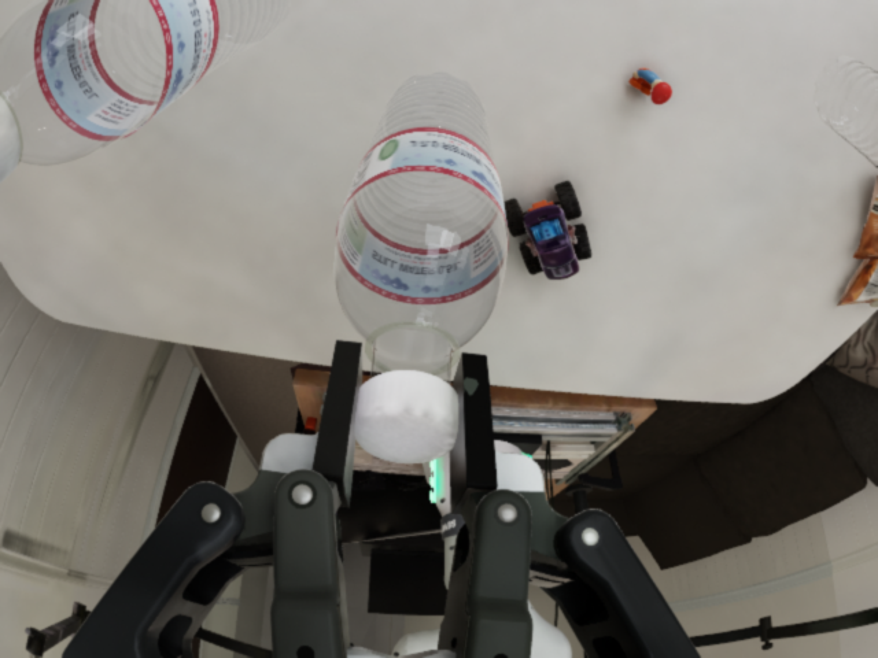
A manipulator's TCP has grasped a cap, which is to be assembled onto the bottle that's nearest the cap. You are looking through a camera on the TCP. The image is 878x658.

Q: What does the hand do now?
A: Tilt the cap's back end 10° to the far side, pivoting on its leading end. Move the cap 1.5 mm to the near side. Then guide it straight on.
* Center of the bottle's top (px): (410, 382)
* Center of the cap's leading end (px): (407, 404)
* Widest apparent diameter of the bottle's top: 81 px
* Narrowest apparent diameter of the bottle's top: 41 px
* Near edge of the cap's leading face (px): (409, 368)
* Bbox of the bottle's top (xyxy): [369, 360, 450, 402]
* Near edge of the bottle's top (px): (411, 360)
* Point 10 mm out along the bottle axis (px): (408, 415)
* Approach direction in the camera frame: [0.02, -0.78, 0.62]
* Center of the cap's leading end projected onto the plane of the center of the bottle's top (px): (408, 385)
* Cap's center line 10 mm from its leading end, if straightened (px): (405, 437)
